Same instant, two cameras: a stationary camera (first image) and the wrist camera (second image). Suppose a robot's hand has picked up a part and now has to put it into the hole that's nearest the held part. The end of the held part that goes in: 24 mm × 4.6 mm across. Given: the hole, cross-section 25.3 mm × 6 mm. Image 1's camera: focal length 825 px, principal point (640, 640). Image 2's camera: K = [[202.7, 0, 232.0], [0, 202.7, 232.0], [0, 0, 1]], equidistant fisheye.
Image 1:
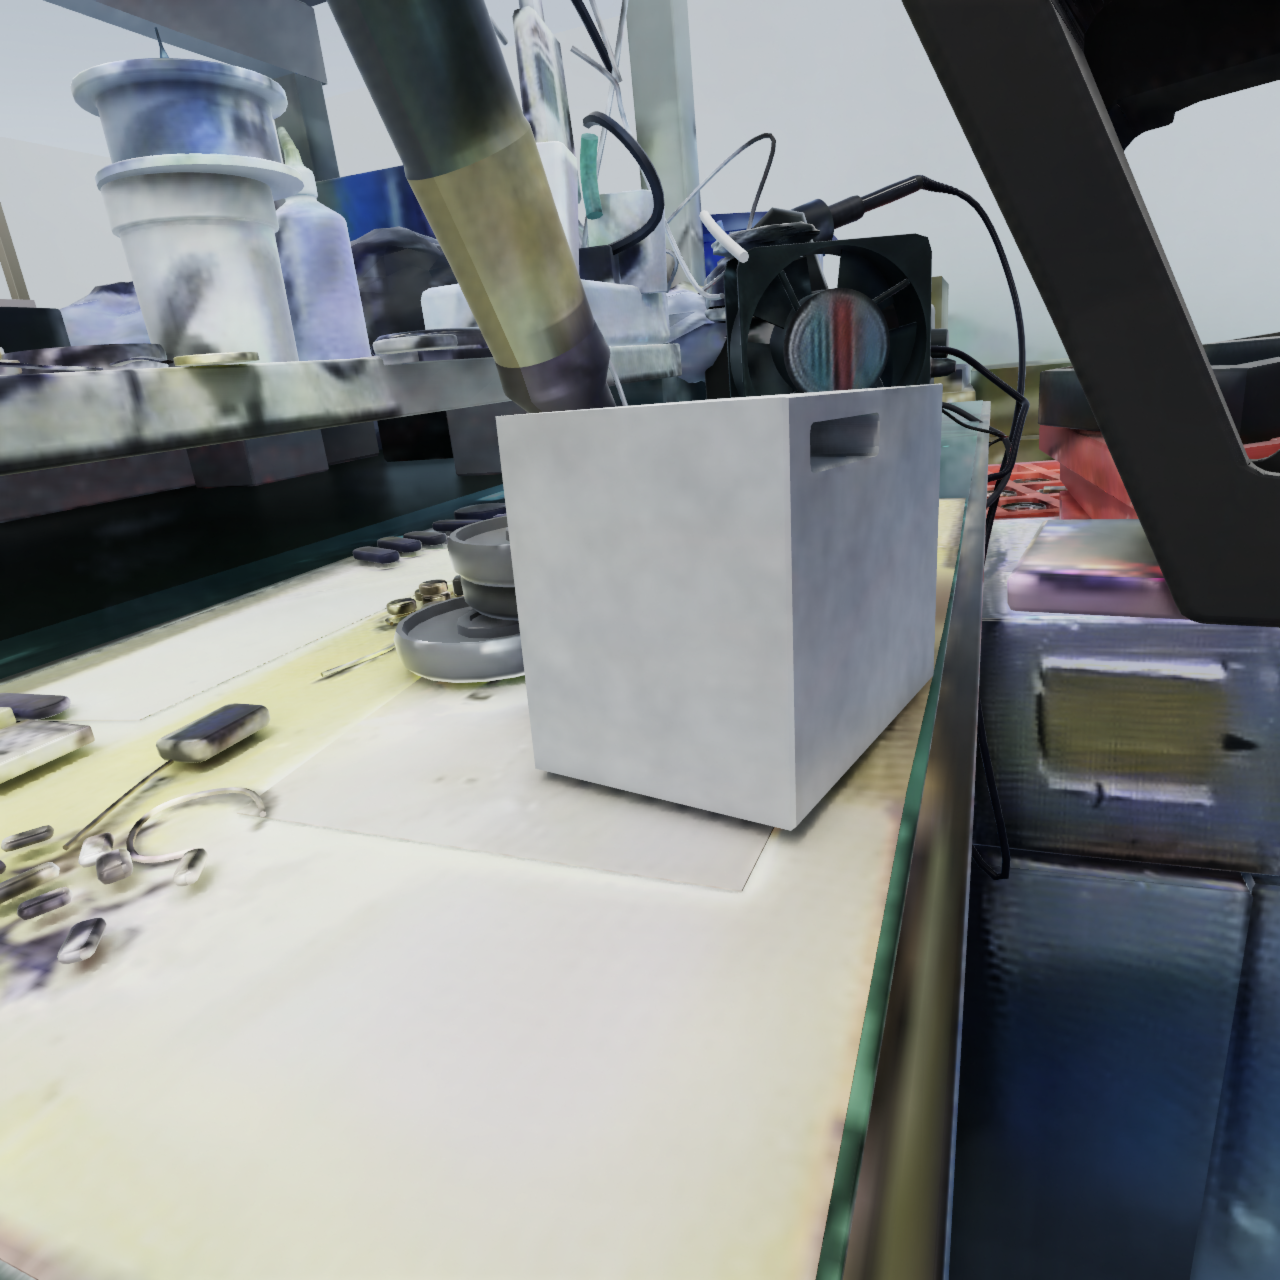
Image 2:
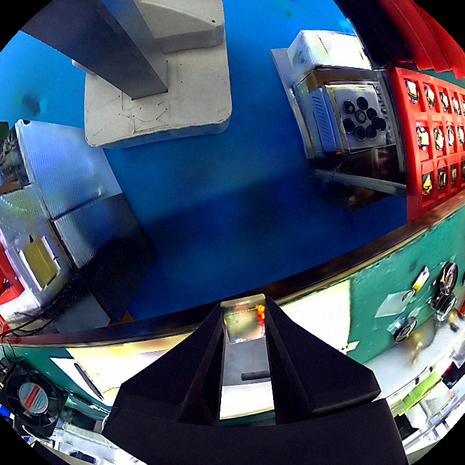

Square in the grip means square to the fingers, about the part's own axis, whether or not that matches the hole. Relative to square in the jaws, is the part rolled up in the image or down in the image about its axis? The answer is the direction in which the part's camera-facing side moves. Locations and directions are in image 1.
down

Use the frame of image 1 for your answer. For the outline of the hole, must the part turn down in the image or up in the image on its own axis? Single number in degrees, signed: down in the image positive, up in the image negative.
-8

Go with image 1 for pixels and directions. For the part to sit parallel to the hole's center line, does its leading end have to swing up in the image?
yes

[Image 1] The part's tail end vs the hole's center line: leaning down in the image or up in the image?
up

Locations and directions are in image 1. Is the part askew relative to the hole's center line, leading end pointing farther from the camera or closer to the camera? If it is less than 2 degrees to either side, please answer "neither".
neither

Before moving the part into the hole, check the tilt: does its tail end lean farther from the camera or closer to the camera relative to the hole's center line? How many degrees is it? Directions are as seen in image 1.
0 degrees

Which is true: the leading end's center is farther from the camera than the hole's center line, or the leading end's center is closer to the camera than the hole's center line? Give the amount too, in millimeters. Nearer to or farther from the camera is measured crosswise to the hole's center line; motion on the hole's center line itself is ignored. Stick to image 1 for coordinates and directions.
farther, 7 mm

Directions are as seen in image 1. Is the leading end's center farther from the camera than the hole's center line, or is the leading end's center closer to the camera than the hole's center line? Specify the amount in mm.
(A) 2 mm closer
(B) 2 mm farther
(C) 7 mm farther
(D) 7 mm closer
C
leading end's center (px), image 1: (1024, 562)
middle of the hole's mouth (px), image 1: (848, 440)
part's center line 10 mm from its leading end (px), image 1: (1115, 563)
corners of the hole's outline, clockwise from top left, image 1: (809, 423), (879, 412), (879, 455), (810, 474)
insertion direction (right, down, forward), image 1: [-0.83, -0.10, 0.55]
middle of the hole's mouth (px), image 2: (260, 374)
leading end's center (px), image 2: (248, 338)
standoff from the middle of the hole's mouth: 21 mm
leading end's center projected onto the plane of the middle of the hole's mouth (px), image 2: (250, 357)
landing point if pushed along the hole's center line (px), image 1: (860, 554)
